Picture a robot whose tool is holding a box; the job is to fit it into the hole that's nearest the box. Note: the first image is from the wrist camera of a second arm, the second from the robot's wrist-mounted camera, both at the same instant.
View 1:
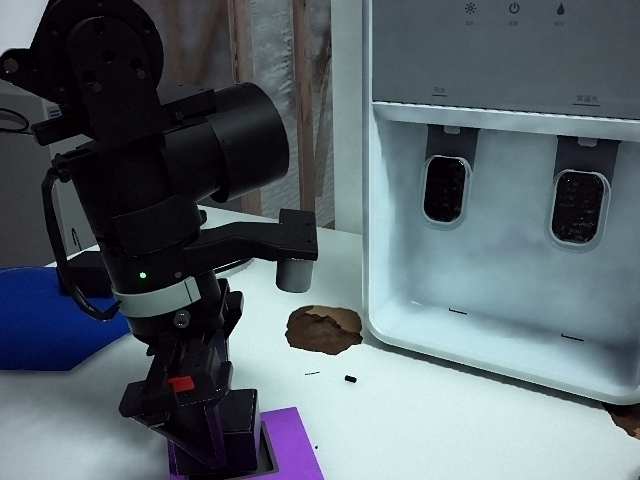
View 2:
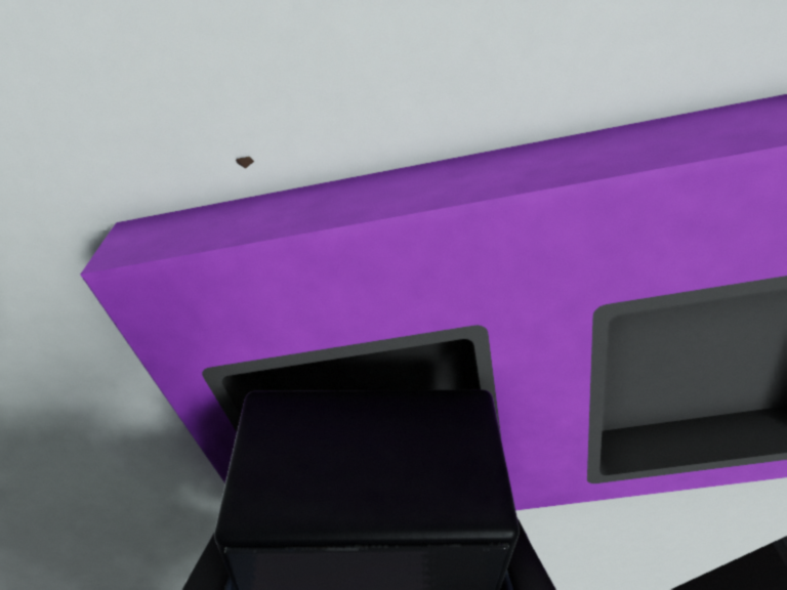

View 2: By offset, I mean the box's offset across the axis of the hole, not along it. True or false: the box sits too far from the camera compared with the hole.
True
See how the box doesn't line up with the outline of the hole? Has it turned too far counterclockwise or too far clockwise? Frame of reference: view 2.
clockwise
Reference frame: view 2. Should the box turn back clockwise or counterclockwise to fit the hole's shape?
counterclockwise
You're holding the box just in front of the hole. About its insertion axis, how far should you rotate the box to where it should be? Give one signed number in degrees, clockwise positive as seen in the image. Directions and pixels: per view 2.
-12.4°
